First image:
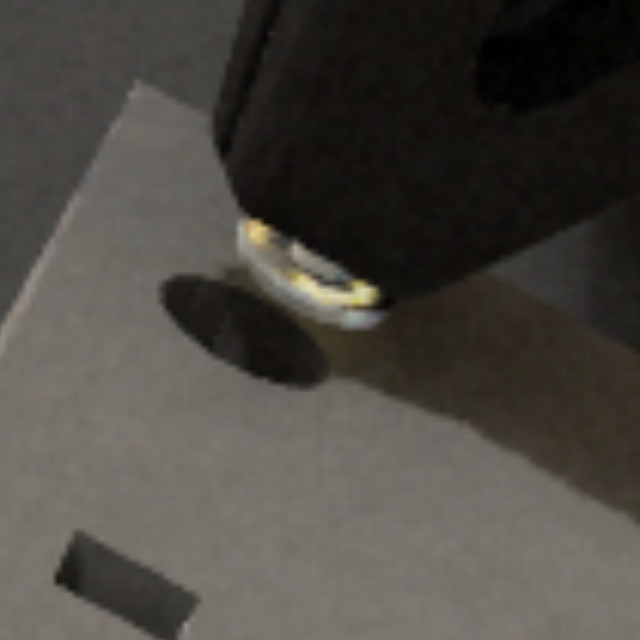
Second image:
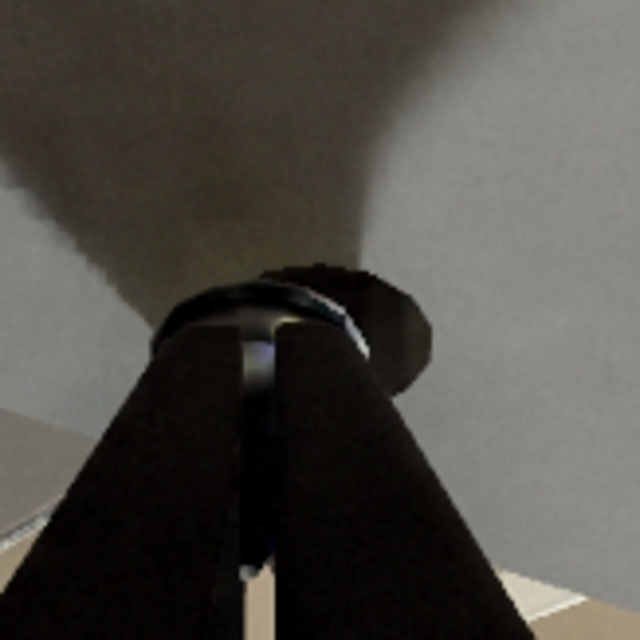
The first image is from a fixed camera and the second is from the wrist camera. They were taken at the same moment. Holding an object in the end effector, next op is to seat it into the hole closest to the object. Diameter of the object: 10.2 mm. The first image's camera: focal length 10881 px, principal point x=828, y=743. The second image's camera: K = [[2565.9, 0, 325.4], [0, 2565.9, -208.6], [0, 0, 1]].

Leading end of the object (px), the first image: x=303, y=290
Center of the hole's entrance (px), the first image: x=245, y=331
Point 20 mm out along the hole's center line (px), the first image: x=403, y=49
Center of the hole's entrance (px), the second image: x=317, y=341
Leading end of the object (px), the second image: x=259, y=334
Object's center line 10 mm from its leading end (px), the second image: x=250, y=516
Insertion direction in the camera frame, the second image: [0.02, -0.63, 0.78]
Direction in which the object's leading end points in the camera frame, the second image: [0.02, -0.62, 0.78]
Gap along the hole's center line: 2.4 mm
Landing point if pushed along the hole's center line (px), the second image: x=262, y=293
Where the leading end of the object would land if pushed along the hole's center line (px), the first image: x=284, y=323
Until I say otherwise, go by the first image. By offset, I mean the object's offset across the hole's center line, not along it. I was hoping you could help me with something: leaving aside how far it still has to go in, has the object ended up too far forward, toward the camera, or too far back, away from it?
back
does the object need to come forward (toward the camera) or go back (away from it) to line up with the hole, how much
forward, 3.9 mm
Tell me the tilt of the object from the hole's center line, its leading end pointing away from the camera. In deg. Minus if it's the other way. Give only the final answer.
0
